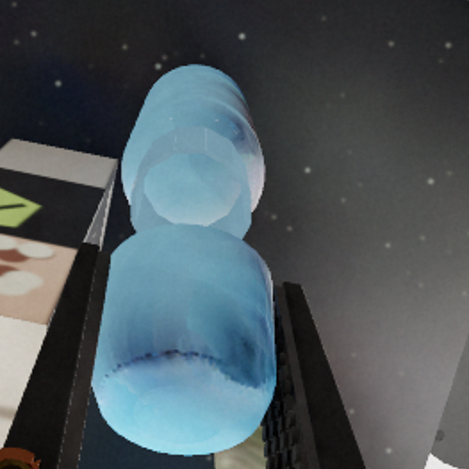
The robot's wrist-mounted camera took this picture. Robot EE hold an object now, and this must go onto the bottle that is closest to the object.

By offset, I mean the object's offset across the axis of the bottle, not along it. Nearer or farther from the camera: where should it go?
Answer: nearer
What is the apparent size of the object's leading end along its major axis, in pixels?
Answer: 168
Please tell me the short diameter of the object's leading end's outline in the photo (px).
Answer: 117
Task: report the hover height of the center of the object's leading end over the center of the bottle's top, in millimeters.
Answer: 30.6
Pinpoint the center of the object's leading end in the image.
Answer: (187,285)
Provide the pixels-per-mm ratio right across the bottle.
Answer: 3.8
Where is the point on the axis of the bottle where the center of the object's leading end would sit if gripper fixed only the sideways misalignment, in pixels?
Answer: (188,249)
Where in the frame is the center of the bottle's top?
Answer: (190,208)
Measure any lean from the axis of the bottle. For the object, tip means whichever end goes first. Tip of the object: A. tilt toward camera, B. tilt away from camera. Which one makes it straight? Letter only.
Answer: B
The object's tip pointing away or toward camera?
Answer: toward
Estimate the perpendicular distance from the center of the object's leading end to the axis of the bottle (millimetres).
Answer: 8.7
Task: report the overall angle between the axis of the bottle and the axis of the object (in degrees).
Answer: 25.9
